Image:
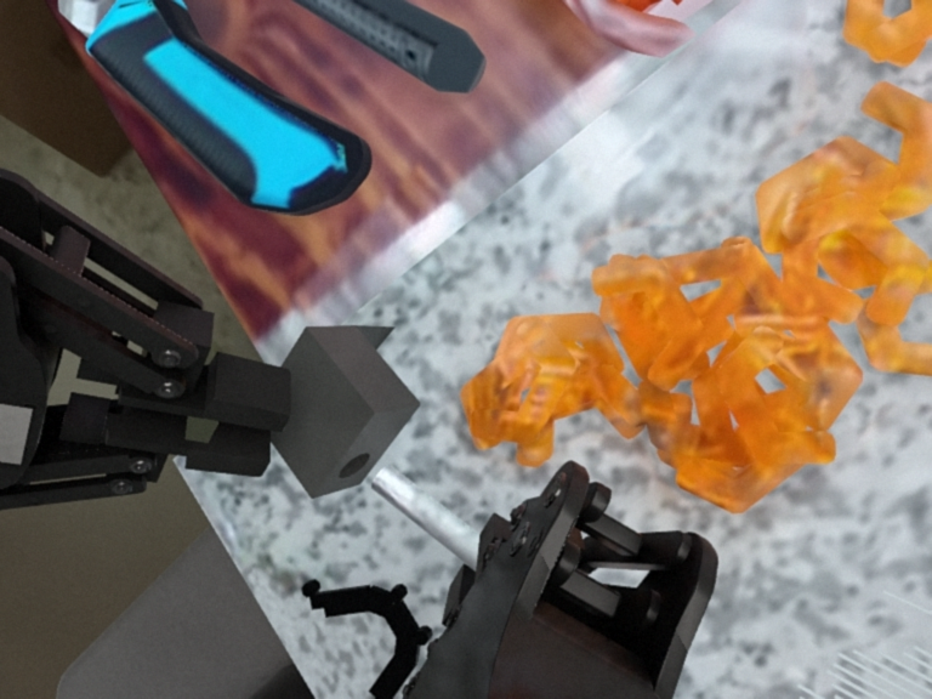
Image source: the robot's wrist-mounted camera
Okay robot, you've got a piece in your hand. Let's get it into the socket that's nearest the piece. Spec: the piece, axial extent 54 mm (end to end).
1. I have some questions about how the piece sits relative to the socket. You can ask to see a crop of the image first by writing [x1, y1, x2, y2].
[300, 350, 520, 570]
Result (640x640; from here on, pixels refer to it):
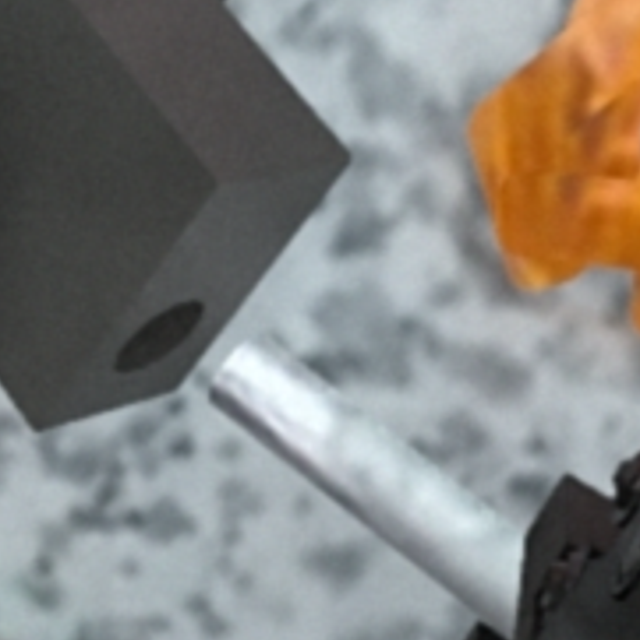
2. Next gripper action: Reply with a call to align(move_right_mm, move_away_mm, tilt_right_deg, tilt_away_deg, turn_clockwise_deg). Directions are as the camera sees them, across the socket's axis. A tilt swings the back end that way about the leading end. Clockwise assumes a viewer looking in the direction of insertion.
align(-3.9, 7.2, -13, 0, 0)
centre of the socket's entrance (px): [159, 336]
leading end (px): [237, 368]
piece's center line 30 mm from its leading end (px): [495, 570]
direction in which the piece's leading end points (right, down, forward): [-0.78, -0.53, 0.32]
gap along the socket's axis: 0.0098 m
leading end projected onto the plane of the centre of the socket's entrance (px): [176, 289]
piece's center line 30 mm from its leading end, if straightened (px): [440, 629]
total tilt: 13.2°
